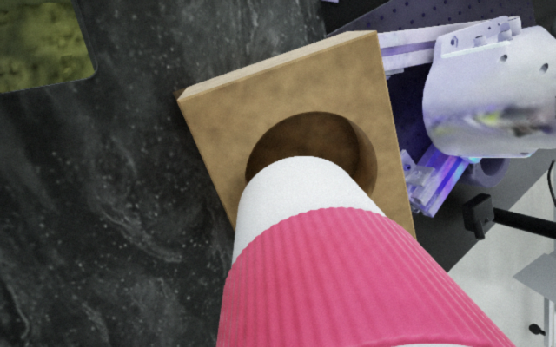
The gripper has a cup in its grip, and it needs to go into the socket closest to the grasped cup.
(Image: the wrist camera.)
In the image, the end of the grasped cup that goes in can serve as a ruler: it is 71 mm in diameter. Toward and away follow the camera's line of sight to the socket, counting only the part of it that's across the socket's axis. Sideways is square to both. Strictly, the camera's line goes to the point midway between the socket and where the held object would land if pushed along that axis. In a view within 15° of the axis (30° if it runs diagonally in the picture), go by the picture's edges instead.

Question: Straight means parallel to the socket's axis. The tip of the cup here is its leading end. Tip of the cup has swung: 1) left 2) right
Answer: 2
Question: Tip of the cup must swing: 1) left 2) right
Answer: 1
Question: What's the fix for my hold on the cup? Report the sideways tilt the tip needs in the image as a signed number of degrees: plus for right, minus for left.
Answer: -2°
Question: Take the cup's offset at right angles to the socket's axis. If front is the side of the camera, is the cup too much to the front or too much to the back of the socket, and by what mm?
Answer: Too much to the back, 13.3 mm.
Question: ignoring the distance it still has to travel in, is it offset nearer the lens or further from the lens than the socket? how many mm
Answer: further from the lens, 13.3 mm
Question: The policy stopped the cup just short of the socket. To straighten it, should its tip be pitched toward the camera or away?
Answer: Its tip should be pitched away from the camera.
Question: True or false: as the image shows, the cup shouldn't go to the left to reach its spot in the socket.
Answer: True
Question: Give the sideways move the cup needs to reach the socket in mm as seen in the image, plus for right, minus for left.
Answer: +14.5 mm
